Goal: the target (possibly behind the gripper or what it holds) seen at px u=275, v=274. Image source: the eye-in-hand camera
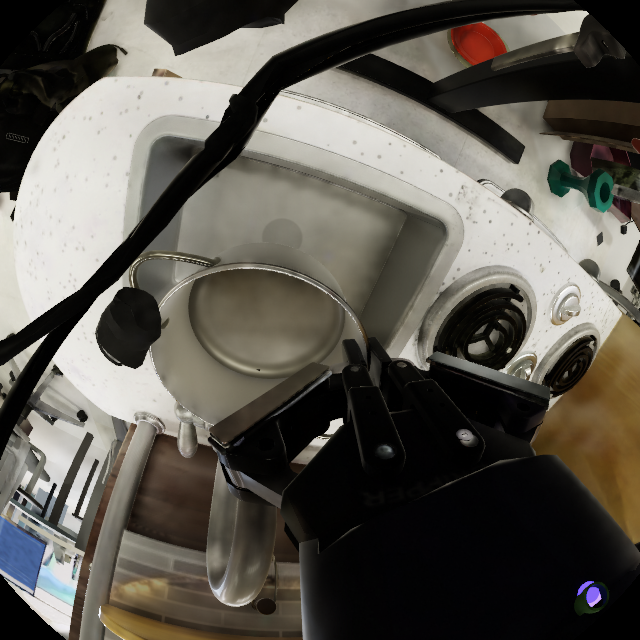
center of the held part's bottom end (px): [265, 315]
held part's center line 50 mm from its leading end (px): [257, 360]
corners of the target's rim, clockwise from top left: [153, 133], [453, 227], [368, 380], [136, 322]
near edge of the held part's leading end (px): [281, 250]
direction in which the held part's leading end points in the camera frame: [-0.06, -0.54, 0.84]
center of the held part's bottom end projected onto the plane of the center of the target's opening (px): [267, 306]
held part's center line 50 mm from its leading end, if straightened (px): [256, 360]

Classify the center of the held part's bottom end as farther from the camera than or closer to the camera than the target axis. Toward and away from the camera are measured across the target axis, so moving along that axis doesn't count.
farther
